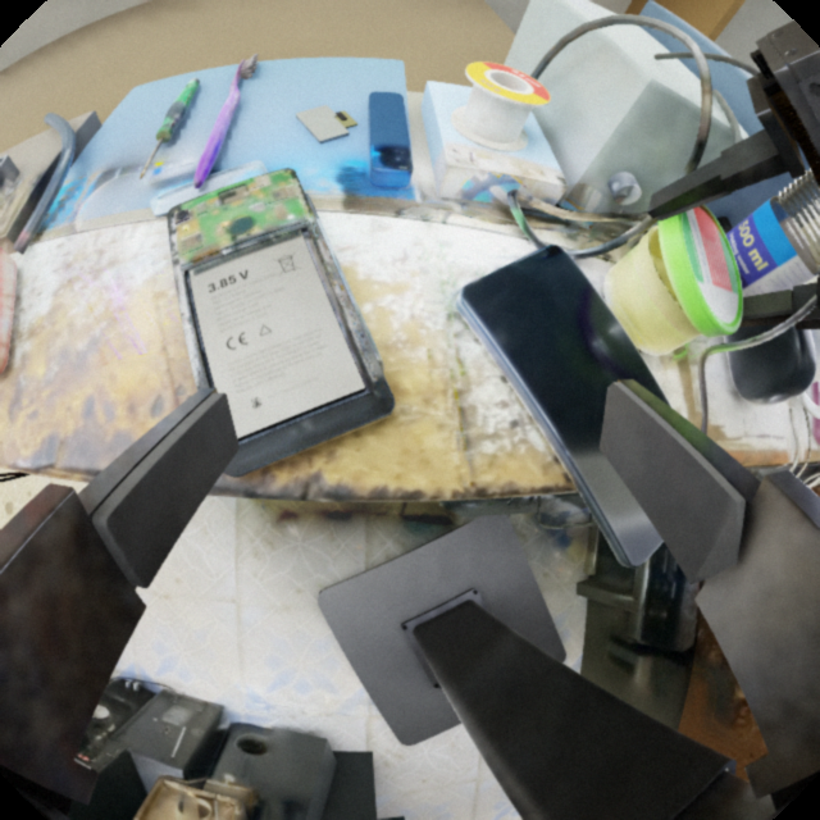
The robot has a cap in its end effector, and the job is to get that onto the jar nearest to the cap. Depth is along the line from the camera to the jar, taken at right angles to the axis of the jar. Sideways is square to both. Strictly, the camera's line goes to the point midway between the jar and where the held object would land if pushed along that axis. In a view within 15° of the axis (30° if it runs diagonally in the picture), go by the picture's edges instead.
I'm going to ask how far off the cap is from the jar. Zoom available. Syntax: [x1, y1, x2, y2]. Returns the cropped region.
[520, 140, 760, 380]
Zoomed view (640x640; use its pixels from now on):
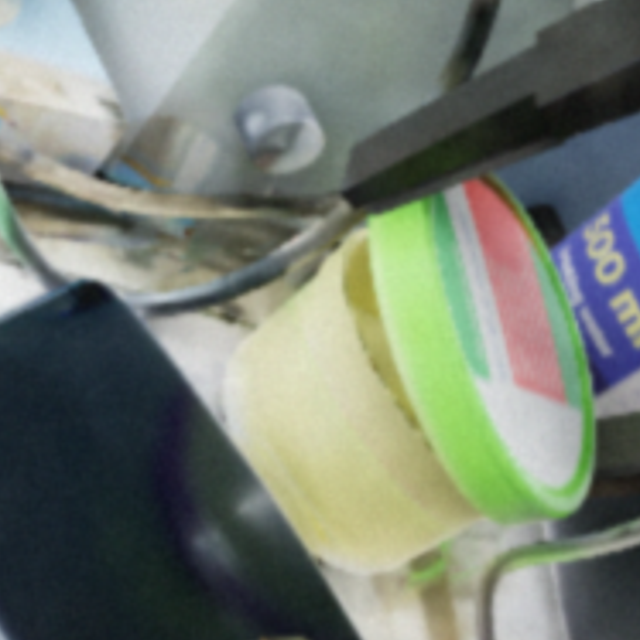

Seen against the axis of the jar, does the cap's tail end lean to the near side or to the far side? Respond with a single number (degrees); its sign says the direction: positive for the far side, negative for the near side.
+2

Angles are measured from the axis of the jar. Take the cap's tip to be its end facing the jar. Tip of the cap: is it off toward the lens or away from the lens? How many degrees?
Toward the lens, 2°

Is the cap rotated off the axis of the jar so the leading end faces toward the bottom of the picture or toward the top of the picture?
up

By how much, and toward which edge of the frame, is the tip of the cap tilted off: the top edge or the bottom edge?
16° toward the top edge

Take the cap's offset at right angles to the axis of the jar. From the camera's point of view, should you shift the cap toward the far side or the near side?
The far side

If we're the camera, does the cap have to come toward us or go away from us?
away from us
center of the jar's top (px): (455, 357)
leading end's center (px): (472, 341)
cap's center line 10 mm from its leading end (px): (514, 328)
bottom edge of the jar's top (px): (540, 492)
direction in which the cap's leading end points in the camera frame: [-0.32, 0.01, 0.95]
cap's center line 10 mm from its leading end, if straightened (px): (507, 315)
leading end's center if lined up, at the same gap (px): (493, 329)
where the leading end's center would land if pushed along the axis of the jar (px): (433, 369)
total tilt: 16 degrees
